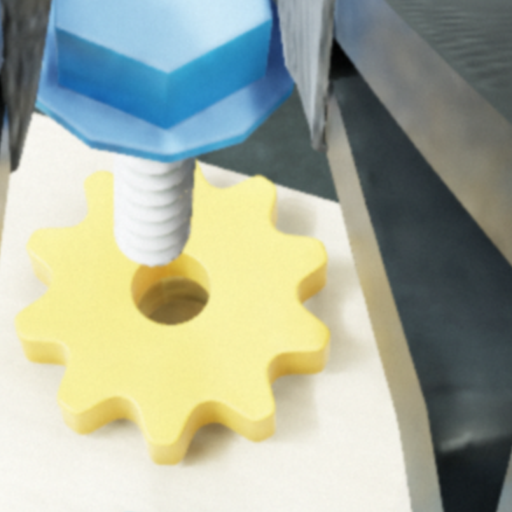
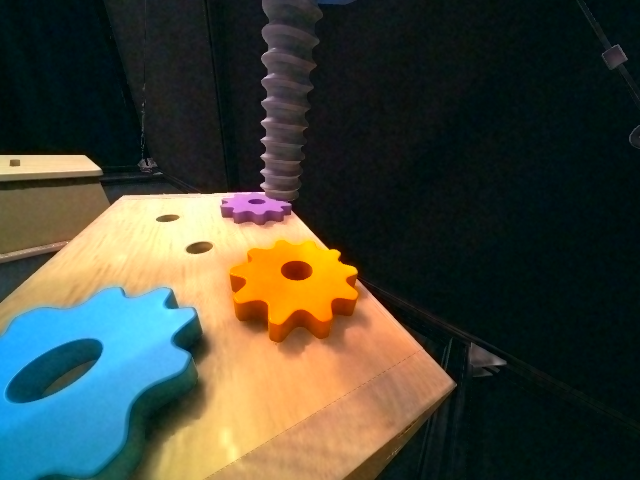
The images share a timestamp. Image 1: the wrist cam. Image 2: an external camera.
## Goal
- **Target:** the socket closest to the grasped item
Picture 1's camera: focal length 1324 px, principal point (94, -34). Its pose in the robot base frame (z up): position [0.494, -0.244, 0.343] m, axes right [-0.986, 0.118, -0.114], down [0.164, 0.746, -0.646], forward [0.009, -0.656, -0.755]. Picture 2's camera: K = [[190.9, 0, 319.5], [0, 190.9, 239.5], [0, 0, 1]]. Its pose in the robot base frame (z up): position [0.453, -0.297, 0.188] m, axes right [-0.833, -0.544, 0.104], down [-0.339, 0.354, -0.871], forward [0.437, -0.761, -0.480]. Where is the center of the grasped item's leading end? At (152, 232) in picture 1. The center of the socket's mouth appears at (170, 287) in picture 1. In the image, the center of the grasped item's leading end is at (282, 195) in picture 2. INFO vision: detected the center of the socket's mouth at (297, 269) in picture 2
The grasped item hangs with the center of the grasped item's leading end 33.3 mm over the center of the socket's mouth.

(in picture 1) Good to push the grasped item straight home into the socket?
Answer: Not yet. Tilt the grasped item's rear end 5 degrees left, pivoting on its leading end. Shift the grasped item 0.0015 m right and 0.0079 m farther from the camera. Then push it straight in.
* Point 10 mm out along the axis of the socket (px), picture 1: (166, 258)
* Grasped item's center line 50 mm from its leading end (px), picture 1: (158, 21)
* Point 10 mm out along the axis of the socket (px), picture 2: (298, 249)
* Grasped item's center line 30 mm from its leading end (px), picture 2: (291, 72)
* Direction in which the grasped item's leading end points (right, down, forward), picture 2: [-0.17, 0.83, 0.53]
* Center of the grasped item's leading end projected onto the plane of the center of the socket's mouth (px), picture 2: (281, 277)
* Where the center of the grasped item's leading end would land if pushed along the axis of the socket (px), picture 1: (168, 331)
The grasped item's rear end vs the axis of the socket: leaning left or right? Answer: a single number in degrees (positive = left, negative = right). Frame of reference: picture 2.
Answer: -4
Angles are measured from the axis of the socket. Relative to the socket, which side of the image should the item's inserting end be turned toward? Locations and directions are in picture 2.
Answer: Right
